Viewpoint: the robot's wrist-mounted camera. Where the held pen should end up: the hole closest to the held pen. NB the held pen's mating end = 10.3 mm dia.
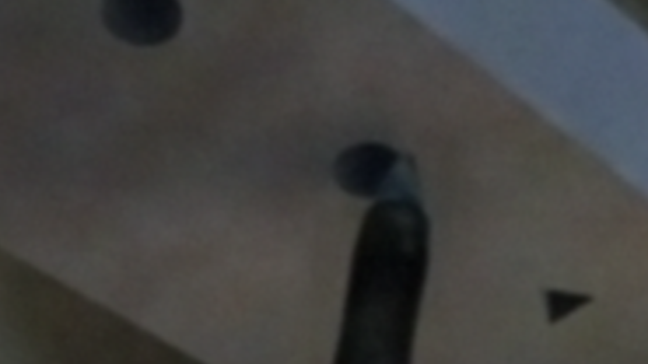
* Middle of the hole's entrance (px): (369, 171)
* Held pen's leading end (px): (407, 157)
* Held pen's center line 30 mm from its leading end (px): (382, 316)
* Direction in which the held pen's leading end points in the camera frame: [0.13, -0.77, 0.63]
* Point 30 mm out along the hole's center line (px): (367, 327)
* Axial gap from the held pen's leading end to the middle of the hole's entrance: 5.9 mm
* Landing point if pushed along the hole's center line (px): (406, 128)
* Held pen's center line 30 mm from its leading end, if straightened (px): (408, 320)
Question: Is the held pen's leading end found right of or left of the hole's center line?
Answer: Right
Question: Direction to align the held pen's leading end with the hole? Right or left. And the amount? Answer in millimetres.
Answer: Left, 5.3 mm
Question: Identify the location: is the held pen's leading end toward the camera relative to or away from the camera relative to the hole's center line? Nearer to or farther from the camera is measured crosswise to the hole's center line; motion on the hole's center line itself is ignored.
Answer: Toward
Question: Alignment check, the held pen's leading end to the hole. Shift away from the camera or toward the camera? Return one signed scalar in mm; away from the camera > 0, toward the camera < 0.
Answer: 8.5
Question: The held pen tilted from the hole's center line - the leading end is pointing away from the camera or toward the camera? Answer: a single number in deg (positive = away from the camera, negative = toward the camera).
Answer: 1
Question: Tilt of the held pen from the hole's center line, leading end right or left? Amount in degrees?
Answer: Right, 6°
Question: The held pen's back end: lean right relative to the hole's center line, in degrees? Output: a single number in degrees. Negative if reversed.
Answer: -6
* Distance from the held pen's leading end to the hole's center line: 10.1 mm
